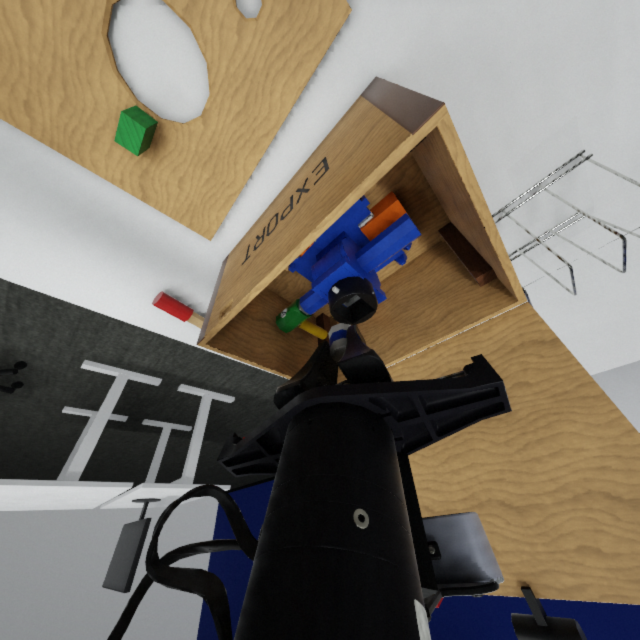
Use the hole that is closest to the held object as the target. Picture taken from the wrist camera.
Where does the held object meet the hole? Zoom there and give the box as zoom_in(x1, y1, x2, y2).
zoom_in(280, 250, 390, 360)
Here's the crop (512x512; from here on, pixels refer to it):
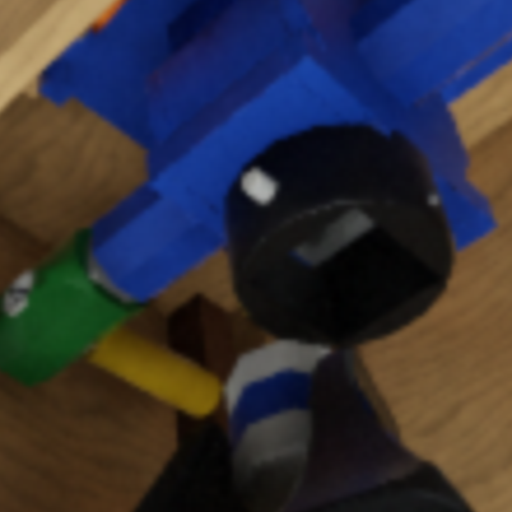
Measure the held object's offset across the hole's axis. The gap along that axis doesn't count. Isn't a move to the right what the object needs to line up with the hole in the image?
Yes
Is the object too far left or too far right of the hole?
left
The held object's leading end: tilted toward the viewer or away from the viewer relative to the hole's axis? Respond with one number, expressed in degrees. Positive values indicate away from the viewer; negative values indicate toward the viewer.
7
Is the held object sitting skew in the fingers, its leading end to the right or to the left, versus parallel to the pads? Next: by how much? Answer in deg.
0°
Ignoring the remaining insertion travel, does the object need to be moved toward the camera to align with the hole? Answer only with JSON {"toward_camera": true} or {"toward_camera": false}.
{"toward_camera": true}
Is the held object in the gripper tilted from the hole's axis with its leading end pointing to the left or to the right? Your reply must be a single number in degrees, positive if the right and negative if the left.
1
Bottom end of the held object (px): (284, 375)
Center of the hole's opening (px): (346, 280)
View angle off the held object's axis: 46°
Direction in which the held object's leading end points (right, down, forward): [-0.03, -0.68, 0.74]
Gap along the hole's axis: 18.2 mm
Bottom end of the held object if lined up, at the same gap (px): (361, 348)
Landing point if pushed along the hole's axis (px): (273, 307)
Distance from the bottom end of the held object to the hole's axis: 16.3 mm
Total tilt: 7°
